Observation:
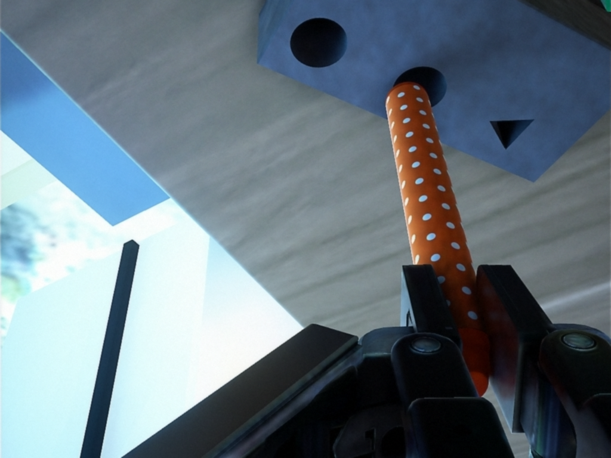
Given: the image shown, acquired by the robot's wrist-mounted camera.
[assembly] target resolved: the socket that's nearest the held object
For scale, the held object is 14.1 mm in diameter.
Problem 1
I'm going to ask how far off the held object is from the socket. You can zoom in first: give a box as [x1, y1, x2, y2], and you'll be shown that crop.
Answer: [300, 40, 510, 250]
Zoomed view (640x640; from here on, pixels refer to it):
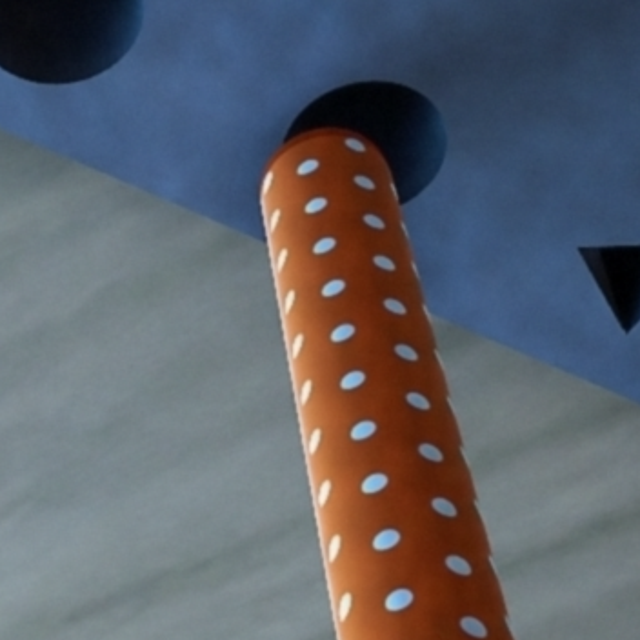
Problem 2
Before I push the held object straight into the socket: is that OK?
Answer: No. Swing the held object's tail end 6° to the far side, pivoting on its leading end. Shift the held object 0.5 cm right and 0.2 cm to the far side. Then slide it straight in.
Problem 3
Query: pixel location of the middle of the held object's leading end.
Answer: (324, 182)
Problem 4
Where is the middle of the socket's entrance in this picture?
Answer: (364, 150)
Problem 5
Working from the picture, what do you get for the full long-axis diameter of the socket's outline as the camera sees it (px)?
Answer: 168 px
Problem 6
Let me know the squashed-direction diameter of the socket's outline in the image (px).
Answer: 132 px
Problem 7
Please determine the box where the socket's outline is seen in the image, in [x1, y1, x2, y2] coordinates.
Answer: [281, 80, 447, 216]
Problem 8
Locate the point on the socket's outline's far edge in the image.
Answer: (376, 214)
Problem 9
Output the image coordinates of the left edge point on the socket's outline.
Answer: (282, 169)
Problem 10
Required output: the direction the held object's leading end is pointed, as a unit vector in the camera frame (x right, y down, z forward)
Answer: [-0.01, -0.65, 0.76]
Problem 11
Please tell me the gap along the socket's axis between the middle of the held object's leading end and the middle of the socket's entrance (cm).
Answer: 0.6 cm
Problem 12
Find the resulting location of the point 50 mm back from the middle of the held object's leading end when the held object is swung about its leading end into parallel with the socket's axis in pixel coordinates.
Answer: (385, 510)
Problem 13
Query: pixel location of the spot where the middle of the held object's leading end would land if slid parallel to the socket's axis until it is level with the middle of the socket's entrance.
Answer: (317, 147)
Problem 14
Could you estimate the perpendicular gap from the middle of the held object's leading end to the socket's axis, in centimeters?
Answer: 0.5 cm
